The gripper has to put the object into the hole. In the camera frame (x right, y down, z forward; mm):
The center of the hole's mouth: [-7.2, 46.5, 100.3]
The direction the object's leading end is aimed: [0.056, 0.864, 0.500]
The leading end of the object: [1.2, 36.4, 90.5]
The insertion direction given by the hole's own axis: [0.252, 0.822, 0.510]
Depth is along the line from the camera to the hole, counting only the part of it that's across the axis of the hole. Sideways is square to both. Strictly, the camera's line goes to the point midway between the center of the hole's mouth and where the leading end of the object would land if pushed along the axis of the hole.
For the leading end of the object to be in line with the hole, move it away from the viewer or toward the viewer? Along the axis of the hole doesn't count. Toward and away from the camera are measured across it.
Away
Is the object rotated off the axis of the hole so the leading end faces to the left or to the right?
Left
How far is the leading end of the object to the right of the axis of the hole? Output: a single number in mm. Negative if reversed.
10
